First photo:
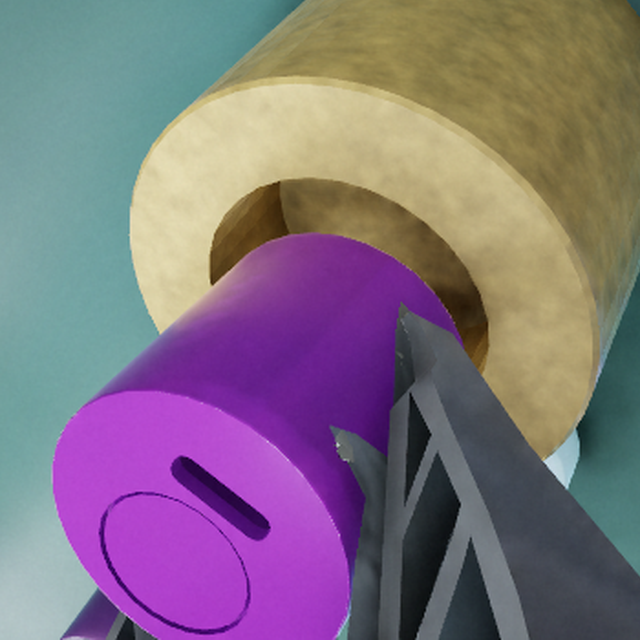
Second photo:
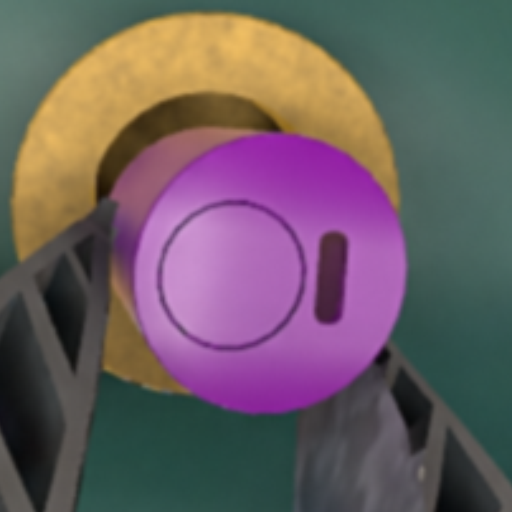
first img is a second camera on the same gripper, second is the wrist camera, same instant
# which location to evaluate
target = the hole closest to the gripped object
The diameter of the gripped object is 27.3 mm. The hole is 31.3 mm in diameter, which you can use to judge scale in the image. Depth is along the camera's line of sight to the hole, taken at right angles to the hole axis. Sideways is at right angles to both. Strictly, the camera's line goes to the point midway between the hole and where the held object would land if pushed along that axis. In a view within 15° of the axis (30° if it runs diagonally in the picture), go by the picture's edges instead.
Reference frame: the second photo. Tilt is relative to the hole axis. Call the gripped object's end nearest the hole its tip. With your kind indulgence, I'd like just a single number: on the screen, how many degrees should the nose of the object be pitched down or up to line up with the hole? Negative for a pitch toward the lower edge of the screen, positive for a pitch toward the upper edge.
+3°

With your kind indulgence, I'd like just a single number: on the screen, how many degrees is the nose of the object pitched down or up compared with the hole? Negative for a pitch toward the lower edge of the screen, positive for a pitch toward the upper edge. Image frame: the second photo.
-3°

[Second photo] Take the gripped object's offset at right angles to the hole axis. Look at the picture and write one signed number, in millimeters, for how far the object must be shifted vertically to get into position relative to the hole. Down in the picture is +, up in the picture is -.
-2.2 mm

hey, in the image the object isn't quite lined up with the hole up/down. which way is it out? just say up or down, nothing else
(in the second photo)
down

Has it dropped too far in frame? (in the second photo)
Yes

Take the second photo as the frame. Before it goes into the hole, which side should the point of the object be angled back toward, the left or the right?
It should be angled back toward the right.

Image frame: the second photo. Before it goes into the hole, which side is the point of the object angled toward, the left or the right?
It's angled toward the left.

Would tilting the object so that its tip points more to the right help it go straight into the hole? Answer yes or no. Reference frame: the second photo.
yes
